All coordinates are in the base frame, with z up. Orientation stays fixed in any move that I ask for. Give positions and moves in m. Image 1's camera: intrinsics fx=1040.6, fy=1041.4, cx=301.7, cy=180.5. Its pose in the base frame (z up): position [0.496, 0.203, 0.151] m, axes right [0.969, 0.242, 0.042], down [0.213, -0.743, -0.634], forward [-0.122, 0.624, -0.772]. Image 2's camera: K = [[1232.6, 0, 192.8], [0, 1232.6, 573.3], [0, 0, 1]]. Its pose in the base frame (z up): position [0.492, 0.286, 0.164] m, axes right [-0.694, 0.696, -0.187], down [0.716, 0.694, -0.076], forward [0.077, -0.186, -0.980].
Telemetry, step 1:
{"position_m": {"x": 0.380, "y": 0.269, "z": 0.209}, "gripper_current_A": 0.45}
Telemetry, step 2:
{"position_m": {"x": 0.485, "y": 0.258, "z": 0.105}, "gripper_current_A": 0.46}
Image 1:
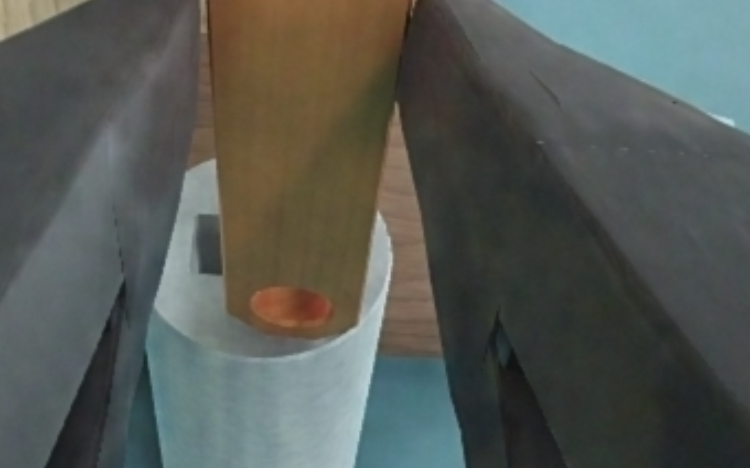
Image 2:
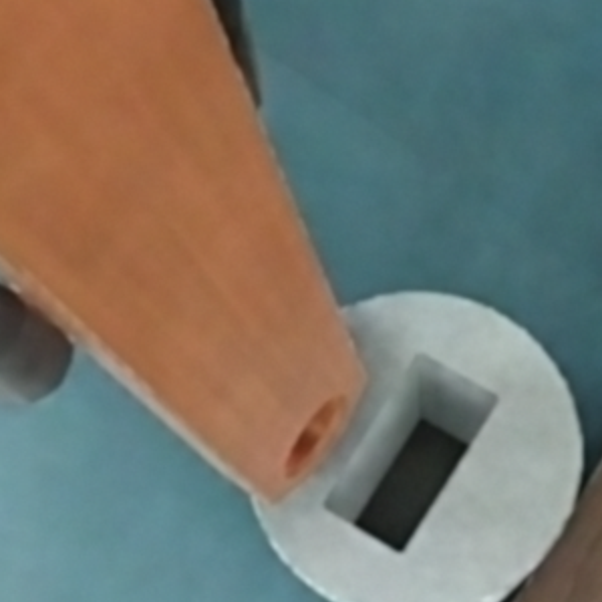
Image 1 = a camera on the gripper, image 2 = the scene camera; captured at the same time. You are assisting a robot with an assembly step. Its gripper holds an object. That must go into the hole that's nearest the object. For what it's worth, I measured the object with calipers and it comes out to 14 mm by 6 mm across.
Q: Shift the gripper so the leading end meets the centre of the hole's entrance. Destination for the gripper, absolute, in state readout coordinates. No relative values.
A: {"x": 0.479, "y": 0.266, "z": 0.105}
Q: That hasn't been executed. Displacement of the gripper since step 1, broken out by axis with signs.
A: {"x": 0.105, "y": -0.011, "z": -0.104}
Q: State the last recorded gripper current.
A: 0.46 A
